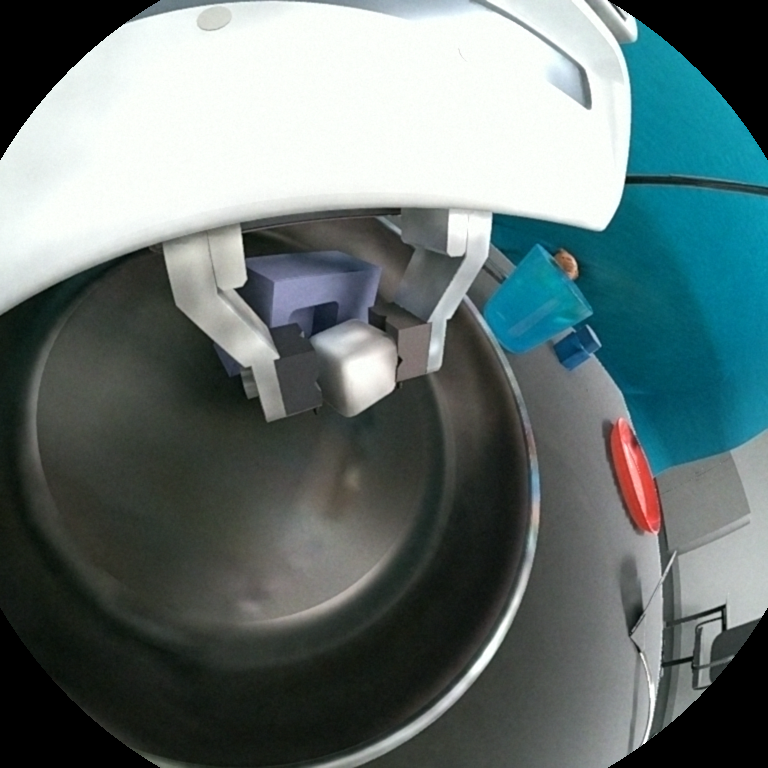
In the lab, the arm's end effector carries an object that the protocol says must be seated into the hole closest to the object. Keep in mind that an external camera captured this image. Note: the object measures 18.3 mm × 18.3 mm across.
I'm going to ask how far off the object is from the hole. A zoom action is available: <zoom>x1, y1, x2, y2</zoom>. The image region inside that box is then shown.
<zoom>240, 270, 410, 440</zoom>
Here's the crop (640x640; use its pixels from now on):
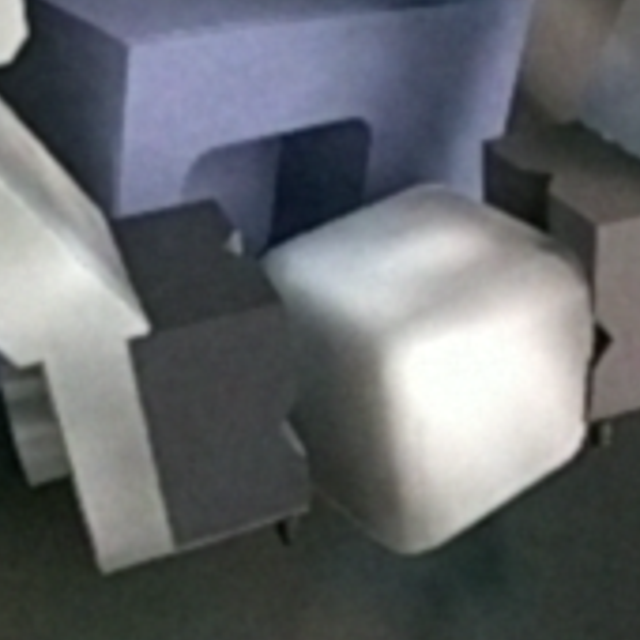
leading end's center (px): (339, 309)
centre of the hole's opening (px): (273, 240)
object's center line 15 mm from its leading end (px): (478, 399)
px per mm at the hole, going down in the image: 12.7
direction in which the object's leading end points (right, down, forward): [-0.72, -0.46, 0.52]
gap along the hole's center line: 9.0 mm
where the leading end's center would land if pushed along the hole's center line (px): (264, 258)
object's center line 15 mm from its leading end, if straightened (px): (488, 408)
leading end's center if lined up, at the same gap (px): (349, 290)
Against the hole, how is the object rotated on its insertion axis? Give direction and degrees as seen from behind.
Anticlockwise 10°
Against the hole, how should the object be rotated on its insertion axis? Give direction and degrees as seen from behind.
Clockwise 10°
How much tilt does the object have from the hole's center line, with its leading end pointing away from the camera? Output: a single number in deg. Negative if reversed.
7
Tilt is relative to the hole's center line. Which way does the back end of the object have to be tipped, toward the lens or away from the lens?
Away from the lens
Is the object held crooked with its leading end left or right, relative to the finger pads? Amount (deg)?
left, 19°
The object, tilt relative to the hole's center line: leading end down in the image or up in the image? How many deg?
down, 1°
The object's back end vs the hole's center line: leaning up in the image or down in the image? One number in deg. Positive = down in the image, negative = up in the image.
-1
